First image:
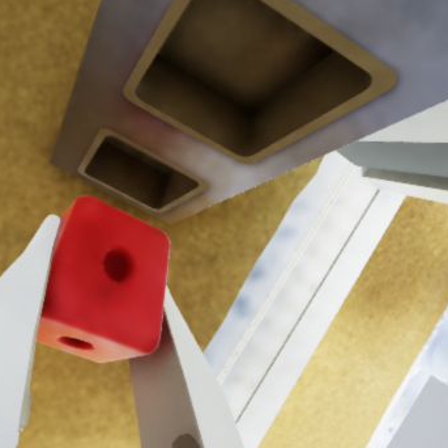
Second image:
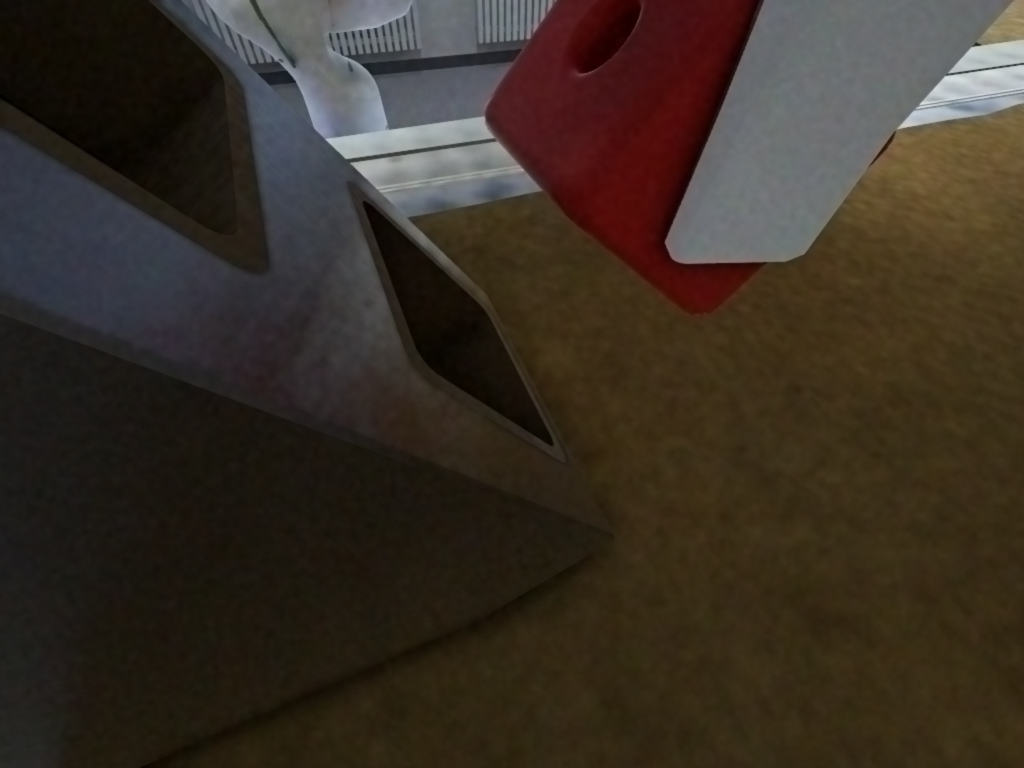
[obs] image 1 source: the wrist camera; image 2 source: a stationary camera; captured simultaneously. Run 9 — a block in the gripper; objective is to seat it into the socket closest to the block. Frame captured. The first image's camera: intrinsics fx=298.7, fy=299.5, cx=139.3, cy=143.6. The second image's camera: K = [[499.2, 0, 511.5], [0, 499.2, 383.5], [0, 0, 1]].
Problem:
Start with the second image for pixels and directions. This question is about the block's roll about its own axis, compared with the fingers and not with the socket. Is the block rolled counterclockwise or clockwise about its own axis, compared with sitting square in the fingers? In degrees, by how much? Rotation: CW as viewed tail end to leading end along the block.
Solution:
Counterclockwise, 3°
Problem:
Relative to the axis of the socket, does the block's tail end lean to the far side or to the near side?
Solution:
Near side
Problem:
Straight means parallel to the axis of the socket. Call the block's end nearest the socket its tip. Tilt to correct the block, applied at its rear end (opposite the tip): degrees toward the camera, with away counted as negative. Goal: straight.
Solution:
-7°
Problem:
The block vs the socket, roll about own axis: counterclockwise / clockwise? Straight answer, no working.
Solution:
Clockwise
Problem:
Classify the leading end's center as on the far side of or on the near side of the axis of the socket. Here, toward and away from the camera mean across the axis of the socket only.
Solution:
Near side
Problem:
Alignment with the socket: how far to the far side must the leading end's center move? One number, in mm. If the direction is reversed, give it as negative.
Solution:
+6.8
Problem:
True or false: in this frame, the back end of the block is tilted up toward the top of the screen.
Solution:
True
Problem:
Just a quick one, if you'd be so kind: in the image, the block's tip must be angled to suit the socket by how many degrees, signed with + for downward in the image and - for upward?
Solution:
-12°
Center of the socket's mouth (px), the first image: (136, 177)
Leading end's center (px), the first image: (107, 231)
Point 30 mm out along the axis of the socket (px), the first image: (108, 248)
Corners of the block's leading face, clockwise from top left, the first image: (83, 188), (173, 232), (125, 263), (49, 229)
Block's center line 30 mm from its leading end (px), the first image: (80, 328)
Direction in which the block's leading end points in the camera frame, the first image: [0.17, -0.68, 0.71]
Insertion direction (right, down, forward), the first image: [0.32, -0.77, 0.54]
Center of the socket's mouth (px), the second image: (463, 328)
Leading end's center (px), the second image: (587, 223)
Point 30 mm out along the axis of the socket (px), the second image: (608, 217)
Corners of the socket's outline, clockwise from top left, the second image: (358, 193), (485, 309), (558, 450), (421, 364)
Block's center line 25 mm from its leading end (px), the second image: (720, 69)
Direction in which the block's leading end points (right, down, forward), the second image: [-0.63, 0.68, 0.37]
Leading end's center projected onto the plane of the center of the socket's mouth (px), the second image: (451, 328)
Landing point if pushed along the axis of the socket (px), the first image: (132, 168)
